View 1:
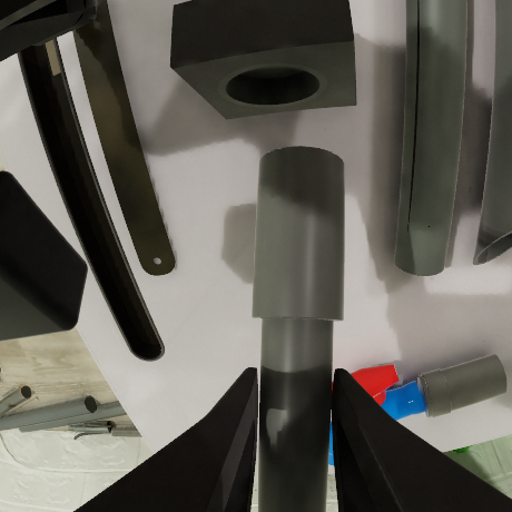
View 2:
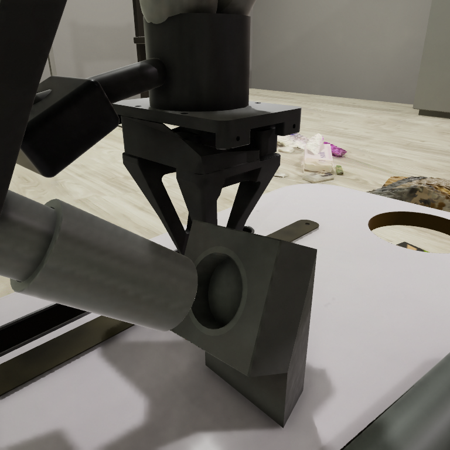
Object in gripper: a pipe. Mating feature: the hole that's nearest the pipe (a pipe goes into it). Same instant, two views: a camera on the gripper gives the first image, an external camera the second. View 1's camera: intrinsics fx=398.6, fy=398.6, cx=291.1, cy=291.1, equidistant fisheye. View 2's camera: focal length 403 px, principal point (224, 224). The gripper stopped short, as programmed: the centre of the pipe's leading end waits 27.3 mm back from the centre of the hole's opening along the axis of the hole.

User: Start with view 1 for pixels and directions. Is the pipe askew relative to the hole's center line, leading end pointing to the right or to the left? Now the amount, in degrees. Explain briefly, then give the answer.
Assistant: Leading end at (301, 164)
50 mm back along its center line: (297, 326)
If it were straight, that would be at (310, 324)
The difference has a component of 13.5 px to the left
At about 3.33 px/mm, that's 13.5 / 3.33 = 4.1 mm
Its rear end leans asin(4.1 / 50) = 5° that way, so its leading end points to the right
=> Right, 5°

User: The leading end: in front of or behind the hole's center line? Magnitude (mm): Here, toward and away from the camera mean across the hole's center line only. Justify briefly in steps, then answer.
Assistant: View 1: leading end at (301, 164), hole at (272, 87)
View 2: leading end at (171, 292), hole at (214, 290)
Let g be the gap along the axis, d the offset away from view 1's camera, and s the offset to the right in view 1
s ≈ 7.8 mm
In view 1 it looks 24.6 mm out along the axis: 0.91 g + 0.42 d - 0.01 s = 24.6
In view 2 it looks 2.3 mm across the axis (down is positive): 0.94 d + 0.35 s = 2.3
Solving: g = 27.3 mm, d = -0.5 mm
=> In front, 0.5 mm

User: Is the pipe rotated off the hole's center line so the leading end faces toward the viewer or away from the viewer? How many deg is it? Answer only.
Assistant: Away, 11°
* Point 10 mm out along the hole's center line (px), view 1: (274, 115)
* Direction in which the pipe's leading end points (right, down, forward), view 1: [0.03, -0.99, 0.10]
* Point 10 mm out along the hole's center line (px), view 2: (195, 288)
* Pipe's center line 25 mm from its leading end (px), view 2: (108, 270)
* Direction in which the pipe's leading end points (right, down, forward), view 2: [0.67, 0.38, 0.64]
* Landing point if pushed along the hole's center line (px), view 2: (226, 297)
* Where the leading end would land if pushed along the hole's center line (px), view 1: (296, 85)
